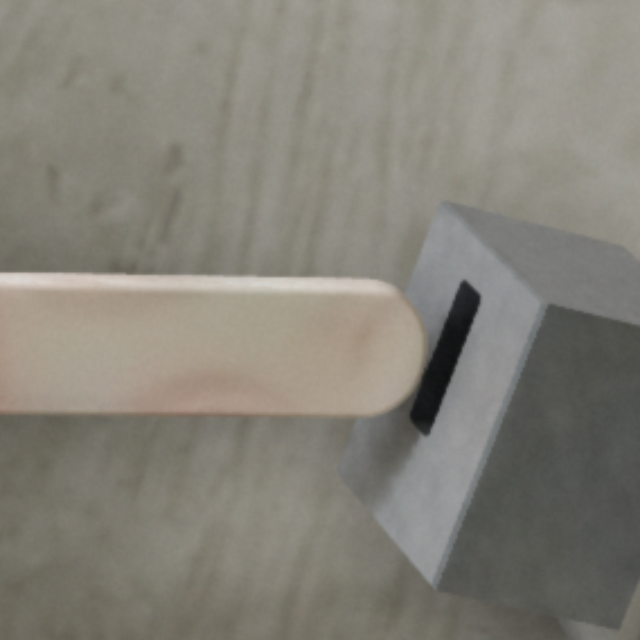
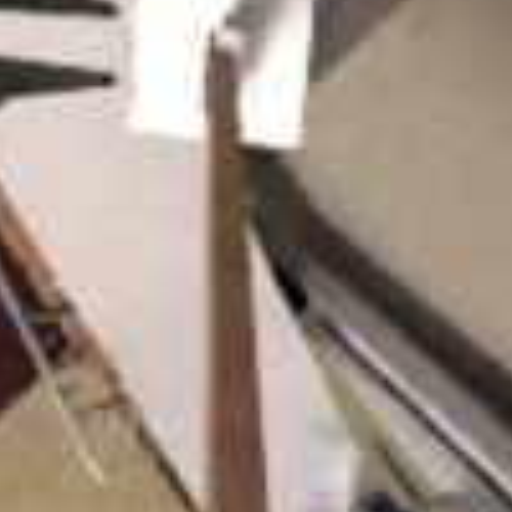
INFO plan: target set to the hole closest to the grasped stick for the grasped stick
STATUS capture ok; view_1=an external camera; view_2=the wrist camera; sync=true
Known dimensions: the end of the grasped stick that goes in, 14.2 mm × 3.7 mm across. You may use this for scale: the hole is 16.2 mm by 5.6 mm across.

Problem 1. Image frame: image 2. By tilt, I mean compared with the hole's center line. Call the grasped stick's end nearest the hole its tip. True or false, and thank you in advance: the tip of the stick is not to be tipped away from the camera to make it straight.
True

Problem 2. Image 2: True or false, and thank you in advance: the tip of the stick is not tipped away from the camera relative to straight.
False

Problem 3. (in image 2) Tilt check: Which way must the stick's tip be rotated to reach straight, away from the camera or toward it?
The tip must be rotated 15° toward the camera.

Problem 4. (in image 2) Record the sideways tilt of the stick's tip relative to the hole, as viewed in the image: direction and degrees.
Left, 4°
